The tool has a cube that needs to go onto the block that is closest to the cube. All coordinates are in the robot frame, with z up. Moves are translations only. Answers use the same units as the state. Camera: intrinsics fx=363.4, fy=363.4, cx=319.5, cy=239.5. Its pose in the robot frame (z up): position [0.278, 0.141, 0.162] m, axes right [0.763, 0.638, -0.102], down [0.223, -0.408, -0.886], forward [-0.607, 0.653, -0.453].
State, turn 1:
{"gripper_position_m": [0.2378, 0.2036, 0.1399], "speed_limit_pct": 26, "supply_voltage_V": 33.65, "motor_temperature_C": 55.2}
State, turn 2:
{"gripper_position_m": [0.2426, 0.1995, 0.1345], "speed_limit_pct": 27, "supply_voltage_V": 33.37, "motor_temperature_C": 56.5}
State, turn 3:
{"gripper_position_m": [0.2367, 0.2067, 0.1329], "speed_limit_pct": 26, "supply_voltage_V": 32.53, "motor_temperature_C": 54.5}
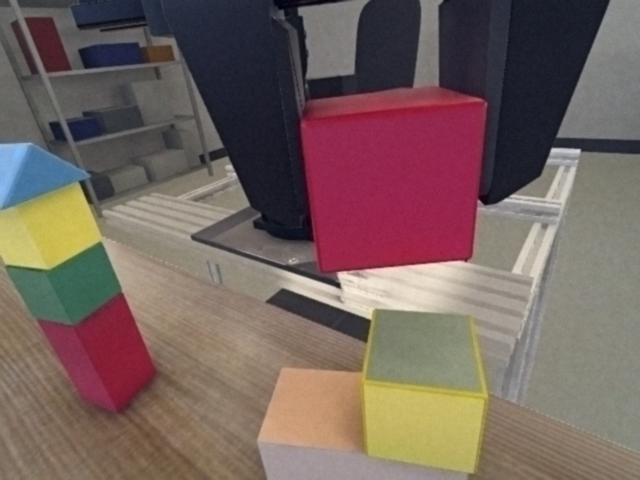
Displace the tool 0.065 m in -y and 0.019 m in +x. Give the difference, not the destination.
[0.0190, -0.0650, 0.0000]
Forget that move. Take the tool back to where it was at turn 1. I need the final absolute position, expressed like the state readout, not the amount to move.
[0.2378, 0.2036, 0.1399]
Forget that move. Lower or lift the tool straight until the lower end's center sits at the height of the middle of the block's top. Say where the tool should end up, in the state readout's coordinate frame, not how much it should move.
[0.2367, 0.2067, 0.0998]
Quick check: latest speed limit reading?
26%
